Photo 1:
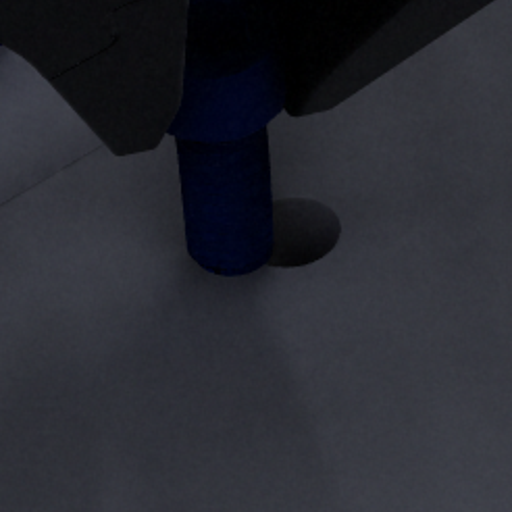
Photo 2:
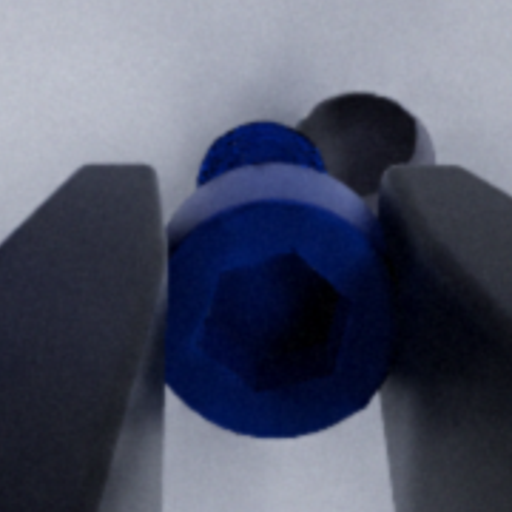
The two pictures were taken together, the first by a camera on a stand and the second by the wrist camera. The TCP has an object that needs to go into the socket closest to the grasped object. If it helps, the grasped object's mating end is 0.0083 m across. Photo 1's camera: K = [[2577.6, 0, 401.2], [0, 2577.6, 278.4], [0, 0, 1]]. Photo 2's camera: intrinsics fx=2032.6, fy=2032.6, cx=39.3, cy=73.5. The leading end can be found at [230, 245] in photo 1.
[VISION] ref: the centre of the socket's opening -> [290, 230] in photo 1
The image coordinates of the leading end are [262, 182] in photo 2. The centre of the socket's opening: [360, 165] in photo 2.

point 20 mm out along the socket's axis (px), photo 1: [268, 71]
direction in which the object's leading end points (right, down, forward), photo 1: [0.01, 0.65, 0.76]
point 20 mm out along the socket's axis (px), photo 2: [376, 226]
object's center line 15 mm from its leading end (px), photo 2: [270, 250]
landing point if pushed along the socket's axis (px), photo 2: [262, 178]
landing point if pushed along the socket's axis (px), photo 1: [232, 255]

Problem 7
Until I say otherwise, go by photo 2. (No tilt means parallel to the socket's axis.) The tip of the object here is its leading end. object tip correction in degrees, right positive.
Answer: 2

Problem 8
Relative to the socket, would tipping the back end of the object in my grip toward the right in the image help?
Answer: No

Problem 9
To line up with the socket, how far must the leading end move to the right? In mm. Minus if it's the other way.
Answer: +6

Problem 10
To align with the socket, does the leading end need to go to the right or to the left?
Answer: right

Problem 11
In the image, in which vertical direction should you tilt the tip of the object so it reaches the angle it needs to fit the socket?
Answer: Down

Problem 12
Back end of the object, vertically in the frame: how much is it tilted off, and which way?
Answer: 5°, down

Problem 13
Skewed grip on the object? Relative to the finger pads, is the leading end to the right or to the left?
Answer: right

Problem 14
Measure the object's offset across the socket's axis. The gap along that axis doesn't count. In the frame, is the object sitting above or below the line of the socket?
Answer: Below

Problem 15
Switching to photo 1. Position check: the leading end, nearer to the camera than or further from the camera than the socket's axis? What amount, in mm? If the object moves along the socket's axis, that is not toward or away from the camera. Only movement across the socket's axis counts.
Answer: nearer, 2 mm

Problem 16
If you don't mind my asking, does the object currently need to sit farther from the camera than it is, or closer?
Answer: farther
